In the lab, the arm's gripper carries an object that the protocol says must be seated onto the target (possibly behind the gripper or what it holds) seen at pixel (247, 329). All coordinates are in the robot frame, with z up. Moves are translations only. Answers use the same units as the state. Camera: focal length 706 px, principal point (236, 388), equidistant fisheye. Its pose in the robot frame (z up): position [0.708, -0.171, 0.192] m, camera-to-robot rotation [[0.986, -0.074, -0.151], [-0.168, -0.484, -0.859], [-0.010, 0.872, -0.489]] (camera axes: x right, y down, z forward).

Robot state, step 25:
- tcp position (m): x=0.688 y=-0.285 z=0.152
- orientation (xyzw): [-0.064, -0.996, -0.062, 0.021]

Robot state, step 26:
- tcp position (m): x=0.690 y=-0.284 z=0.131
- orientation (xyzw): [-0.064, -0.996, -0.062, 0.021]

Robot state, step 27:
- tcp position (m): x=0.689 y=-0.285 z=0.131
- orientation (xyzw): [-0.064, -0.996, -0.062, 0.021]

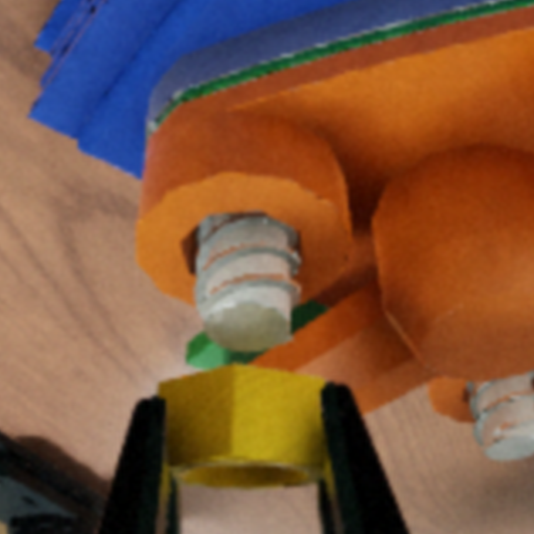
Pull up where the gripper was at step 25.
x=0.688 y=-0.285 z=0.152
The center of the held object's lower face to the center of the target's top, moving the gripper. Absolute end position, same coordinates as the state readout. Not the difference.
x=0.691 y=-0.277 z=0.122
